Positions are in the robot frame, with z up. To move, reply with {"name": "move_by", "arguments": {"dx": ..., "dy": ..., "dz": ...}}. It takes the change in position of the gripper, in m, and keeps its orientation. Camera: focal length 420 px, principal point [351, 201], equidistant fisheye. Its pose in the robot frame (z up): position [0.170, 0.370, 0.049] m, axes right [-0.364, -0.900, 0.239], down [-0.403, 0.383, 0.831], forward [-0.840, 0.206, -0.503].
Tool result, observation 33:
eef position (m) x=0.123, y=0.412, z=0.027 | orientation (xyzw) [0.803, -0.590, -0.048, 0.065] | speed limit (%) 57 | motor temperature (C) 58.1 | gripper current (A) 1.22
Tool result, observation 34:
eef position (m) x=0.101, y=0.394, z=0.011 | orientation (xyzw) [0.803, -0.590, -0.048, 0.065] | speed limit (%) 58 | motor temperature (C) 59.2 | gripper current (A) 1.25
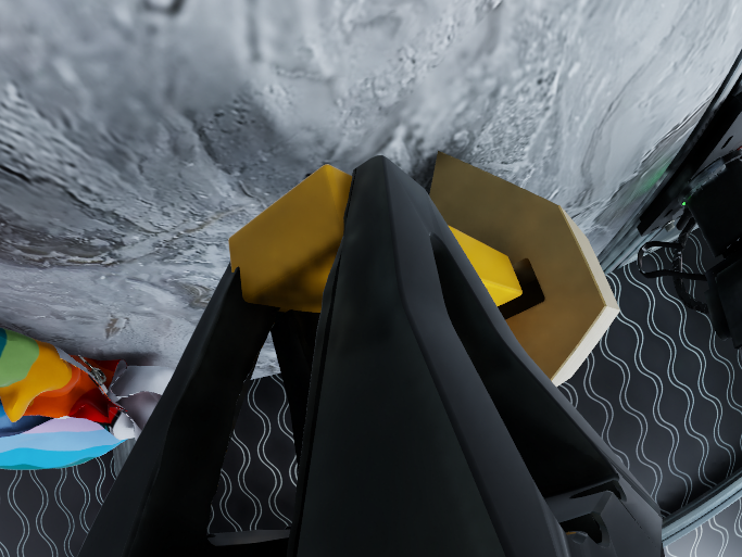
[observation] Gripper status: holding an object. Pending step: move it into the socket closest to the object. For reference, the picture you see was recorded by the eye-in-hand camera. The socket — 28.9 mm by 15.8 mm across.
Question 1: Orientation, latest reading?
[0.803, -0.590, -0.048, 0.065]
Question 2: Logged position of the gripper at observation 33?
x=0.123, y=0.412, z=0.027
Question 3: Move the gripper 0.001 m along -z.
{"name": "move_by", "arguments": {"dx": 0.000, "dy": 0.000, "dz": -0.001}}
